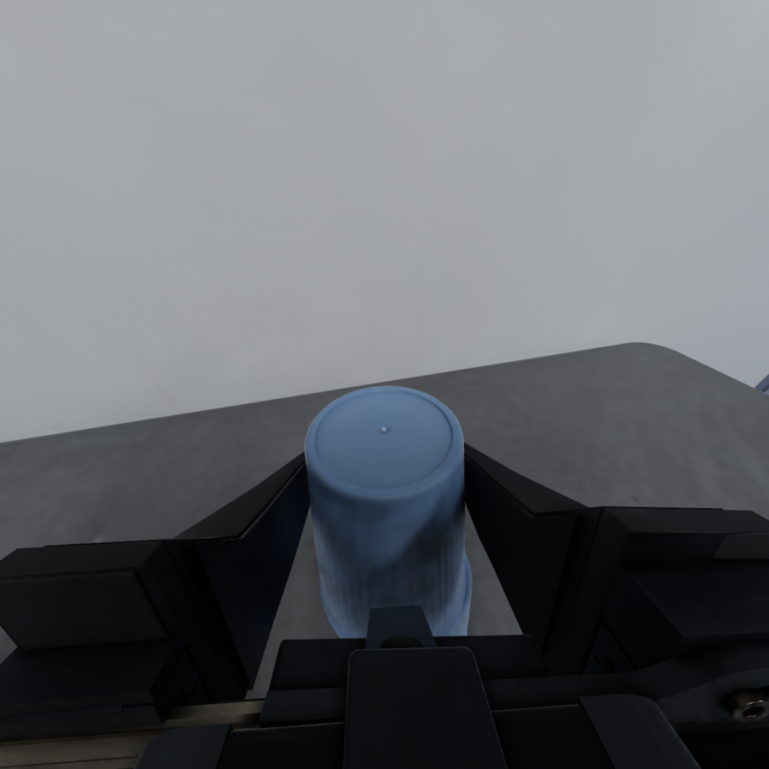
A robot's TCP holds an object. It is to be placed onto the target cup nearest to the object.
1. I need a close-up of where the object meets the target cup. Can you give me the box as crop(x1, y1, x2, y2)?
crop(220, 419, 570, 769)
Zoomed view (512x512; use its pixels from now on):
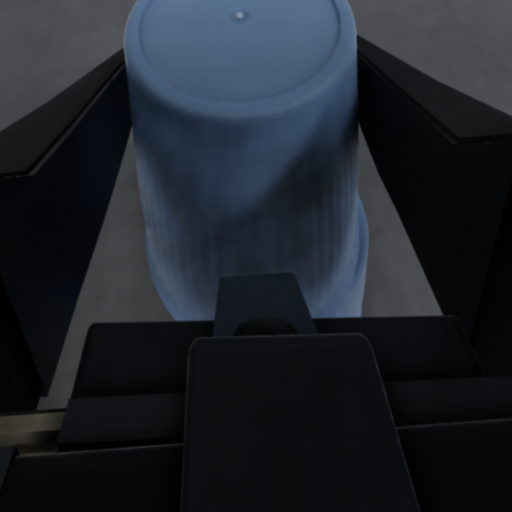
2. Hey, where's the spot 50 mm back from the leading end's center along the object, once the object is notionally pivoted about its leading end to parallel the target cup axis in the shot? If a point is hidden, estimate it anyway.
(248, 151)
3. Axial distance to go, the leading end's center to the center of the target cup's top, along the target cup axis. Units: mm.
12.0 mm
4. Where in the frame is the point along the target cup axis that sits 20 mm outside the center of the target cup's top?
(302, 199)
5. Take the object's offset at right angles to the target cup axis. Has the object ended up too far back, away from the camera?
No
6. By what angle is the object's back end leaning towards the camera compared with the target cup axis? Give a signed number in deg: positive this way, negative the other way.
-4
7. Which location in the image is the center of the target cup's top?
(299, 217)
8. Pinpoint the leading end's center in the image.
(251, 209)
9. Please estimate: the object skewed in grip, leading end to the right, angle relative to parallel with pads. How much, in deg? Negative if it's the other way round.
1
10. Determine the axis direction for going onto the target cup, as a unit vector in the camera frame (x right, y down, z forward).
[0.03, 0.79, 0.61]
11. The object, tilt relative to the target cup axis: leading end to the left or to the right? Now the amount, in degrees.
right, 1°
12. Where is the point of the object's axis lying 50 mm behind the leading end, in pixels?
(247, 141)
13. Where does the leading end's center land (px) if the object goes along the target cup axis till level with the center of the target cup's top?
(251, 220)
